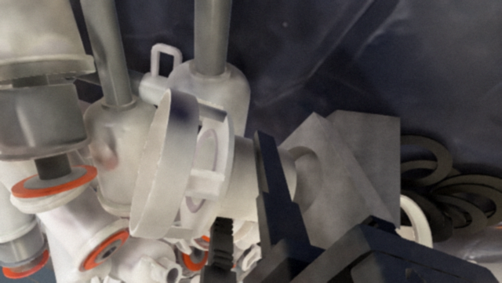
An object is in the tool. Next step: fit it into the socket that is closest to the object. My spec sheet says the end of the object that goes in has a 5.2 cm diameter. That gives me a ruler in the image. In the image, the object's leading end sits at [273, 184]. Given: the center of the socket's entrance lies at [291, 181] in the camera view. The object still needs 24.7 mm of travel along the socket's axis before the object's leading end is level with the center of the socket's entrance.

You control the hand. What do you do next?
Tilt the object's rear end 7° up in the image and 7° towards the camera, pivoting on its leading end. Move the object 7.2 mm up in the image and 11.2 mm away from the camera. Then slide it straight in.
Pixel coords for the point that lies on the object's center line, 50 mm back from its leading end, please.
[205, 170]
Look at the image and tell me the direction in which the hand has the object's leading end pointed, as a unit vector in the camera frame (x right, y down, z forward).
[0.87, 0.24, 0.43]
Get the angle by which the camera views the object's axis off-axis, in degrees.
58°
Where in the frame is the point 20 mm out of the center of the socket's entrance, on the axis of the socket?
[272, 173]
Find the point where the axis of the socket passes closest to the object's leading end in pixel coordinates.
[268, 171]
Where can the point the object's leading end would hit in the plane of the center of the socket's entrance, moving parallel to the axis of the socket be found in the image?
[298, 193]
